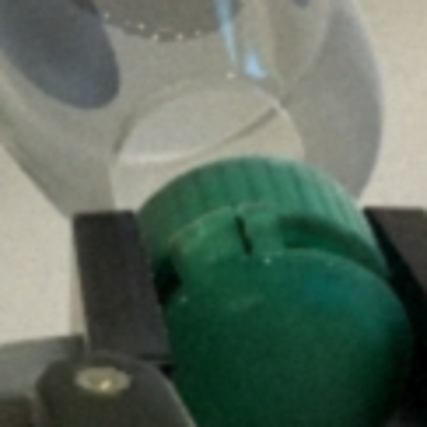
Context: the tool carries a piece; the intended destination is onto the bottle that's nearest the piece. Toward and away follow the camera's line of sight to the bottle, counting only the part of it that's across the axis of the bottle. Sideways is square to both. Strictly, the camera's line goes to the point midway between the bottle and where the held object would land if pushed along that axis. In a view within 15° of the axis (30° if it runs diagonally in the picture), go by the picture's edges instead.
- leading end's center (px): [242, 270]
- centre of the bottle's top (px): [204, 163]
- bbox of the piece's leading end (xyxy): [111, 154, 372, 376]
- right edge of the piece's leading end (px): [369, 229]
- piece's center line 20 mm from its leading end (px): [276, 372]
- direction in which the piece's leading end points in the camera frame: [-0.04, -0.51, 0.86]
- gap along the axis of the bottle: 18.2 mm
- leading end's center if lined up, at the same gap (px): [228, 235]
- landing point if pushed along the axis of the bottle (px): [217, 196]
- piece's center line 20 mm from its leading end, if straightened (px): [275, 369]
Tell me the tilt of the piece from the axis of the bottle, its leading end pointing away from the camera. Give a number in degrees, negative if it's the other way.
-1
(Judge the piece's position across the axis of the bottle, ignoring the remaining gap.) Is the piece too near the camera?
No
